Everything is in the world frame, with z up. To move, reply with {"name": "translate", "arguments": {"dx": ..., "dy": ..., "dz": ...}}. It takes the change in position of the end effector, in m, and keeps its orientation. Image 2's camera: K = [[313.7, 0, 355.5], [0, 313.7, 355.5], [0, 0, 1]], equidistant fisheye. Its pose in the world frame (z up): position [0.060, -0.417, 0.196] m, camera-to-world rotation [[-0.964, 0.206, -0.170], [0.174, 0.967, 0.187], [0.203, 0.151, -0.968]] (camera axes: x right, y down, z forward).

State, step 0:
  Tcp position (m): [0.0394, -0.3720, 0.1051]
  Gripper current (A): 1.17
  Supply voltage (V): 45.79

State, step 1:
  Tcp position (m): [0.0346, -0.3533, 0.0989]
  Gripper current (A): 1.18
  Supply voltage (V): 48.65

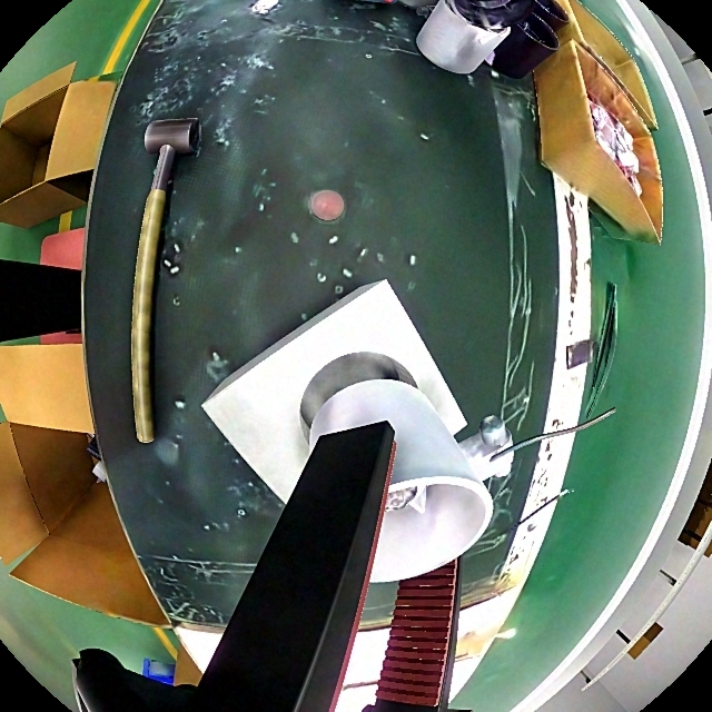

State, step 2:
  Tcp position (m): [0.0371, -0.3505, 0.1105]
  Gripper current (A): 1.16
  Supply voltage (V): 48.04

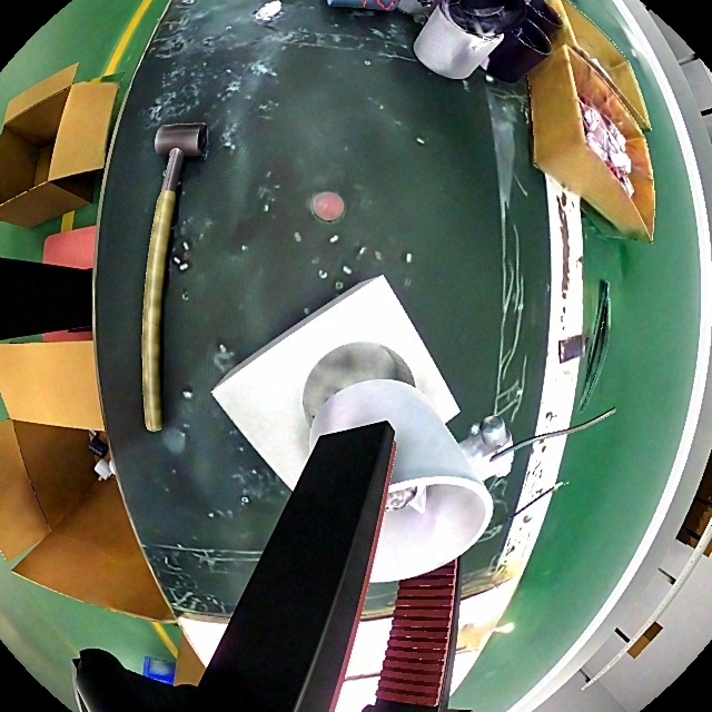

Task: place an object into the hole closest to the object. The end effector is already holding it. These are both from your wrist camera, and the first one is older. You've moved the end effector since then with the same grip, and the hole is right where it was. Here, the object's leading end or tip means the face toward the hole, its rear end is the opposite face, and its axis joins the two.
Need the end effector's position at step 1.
[0.0346, -0.3533, 0.0989]
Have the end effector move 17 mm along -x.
{"name": "translate", "arguments": {"dx": -0.0170, "dy": 0.0000, "dz": 0.0000}}
